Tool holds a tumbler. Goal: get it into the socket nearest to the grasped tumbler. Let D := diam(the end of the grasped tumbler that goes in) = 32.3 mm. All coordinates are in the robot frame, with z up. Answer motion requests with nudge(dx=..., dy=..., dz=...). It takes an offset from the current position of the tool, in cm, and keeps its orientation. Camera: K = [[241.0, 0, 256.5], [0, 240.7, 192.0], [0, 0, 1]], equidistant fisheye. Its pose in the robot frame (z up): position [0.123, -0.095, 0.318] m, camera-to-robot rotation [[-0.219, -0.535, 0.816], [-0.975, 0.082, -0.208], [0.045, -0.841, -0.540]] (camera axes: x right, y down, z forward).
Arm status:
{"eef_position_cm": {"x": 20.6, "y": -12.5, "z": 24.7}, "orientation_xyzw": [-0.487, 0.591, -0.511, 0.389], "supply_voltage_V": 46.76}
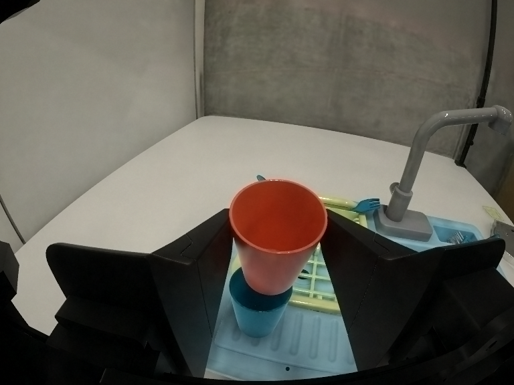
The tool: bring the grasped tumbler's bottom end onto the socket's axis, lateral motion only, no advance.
nudge(dx=0.3, dy=0.4, dz=0.0)
